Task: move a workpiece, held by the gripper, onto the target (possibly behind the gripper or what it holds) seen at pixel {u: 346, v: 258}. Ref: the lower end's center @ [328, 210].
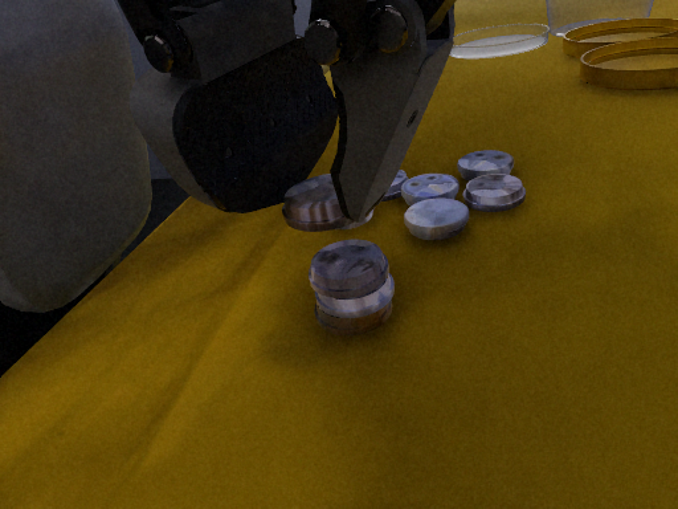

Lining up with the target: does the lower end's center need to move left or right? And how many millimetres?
2 mm right

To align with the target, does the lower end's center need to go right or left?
Right

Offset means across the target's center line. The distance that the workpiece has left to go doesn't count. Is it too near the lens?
Yes

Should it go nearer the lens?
No

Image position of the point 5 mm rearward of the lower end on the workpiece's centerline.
[325, 194]

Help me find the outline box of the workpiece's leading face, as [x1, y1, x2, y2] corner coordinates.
[284, 190, 373, 233]

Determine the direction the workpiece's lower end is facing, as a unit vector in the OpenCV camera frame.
[0.18, 0.84, 0.51]

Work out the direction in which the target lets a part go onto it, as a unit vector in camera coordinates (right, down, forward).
[0.17, 0.84, 0.52]

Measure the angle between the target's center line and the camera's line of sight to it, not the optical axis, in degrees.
58

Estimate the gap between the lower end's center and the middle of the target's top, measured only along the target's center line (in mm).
20

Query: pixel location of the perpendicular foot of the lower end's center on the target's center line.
[335, 201]

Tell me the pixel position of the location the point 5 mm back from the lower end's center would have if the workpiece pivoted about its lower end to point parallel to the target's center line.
[325, 194]

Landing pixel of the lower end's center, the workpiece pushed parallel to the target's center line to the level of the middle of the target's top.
[340, 267]
